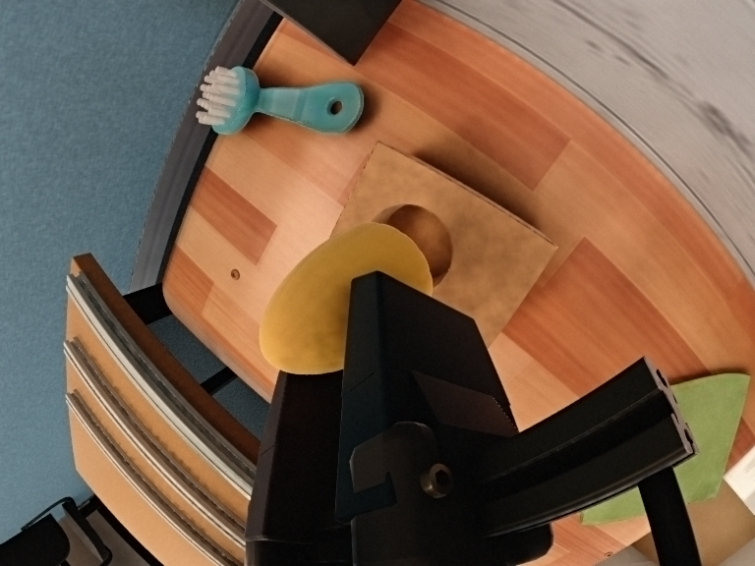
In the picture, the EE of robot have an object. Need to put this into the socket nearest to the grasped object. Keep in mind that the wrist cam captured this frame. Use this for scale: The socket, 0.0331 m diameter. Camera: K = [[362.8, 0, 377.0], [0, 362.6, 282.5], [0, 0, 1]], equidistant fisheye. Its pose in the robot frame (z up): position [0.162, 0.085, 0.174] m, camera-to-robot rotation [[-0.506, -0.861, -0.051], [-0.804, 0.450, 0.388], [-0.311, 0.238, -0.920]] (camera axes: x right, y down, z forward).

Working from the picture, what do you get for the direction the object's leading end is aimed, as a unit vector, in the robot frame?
[-0.01, -0.21, -0.98]
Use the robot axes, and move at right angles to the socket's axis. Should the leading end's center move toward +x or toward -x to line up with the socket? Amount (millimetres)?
2.7 mm +x
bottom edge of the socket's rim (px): (405, 295)
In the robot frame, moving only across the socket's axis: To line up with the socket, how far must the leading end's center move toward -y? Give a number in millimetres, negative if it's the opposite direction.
1.8
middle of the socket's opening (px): (406, 250)
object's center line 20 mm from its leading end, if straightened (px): (349, 301)
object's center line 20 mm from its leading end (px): (336, 307)
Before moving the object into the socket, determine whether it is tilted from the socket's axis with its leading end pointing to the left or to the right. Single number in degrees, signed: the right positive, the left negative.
10
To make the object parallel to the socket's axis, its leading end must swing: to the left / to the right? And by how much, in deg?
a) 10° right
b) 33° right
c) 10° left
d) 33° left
c
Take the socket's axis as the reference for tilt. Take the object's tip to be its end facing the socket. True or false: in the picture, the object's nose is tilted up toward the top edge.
True
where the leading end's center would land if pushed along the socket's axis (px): (405, 259)
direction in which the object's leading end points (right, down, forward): [0.47, -0.32, 0.82]
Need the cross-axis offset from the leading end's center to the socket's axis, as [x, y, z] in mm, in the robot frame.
[2.7, -1.8, 0.0]
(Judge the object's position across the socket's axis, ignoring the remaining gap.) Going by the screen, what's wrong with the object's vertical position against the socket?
It's low
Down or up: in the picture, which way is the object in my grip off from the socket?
down
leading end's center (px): (377, 280)
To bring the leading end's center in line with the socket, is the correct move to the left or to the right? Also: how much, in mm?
0.1 mm right
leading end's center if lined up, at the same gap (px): (377, 269)
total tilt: 12°
